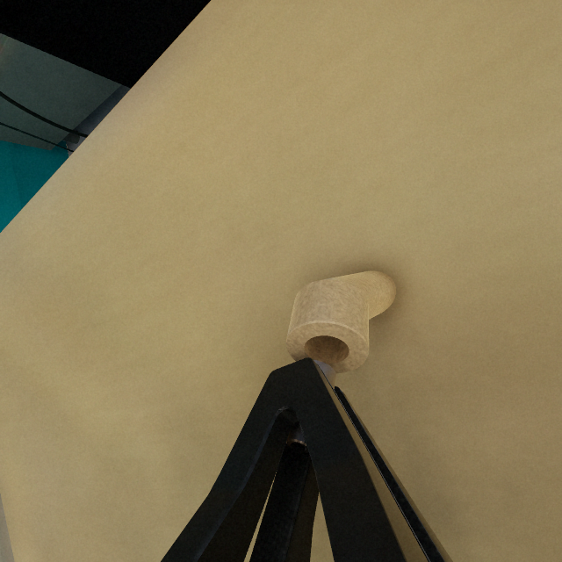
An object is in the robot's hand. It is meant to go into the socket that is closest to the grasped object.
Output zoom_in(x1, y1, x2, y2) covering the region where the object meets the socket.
zoom_in(230, 300, 390, 460)
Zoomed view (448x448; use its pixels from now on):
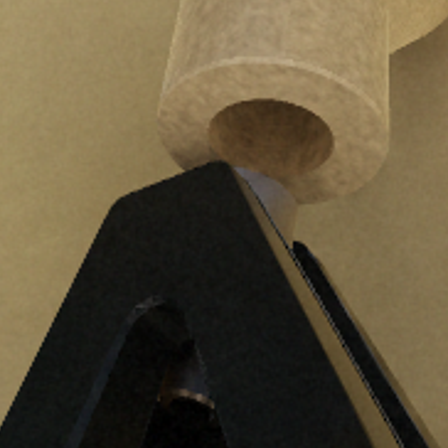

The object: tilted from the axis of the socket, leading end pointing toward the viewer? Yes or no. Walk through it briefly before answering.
If it were straight, the object would be seen about 56° from end-on
It's seen about 59° from end-on
Its tail end leans 59 - 56 = 3° away from the viewer, so its leading end points toward the viewer
Answer: Yes

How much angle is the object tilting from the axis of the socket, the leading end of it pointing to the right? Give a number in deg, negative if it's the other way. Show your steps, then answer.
Leading end at (244, 194)
20 mm back along its center line: (199, 374)
If it were straight, that would be at (222, 376)
The difference has a component of 23.0 px to the left
At about 10.78 px/mm, that's 23.0 / 10.78 = 2.1 mm
Its tail end leans asin(2.1 / 20) = 6° that way, so its leading end points to the right
Answer: 6

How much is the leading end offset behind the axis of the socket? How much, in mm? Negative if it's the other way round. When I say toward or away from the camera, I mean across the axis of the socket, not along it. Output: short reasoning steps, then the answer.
Leading end at (244, 194), socket at (270, 139)
Gap along the axis ≈ 2.7 mm
Pushed straight in, it lands at (247, 173)
Its miss has a component of 36.8 px away from the viewer
Scale that way ≈ 5.59 px/mm
Offset = 36.8 / 5.59 = 6.6 mm
Answer: 6.6

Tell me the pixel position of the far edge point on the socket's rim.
(265, 176)

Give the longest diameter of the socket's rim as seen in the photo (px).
128 px

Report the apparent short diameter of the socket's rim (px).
76 px

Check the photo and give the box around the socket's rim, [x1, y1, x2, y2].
[207, 98, 334, 176]

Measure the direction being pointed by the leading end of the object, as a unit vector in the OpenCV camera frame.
[0.28, -0.68, 0.68]

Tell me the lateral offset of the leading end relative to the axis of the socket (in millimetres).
6.9 mm
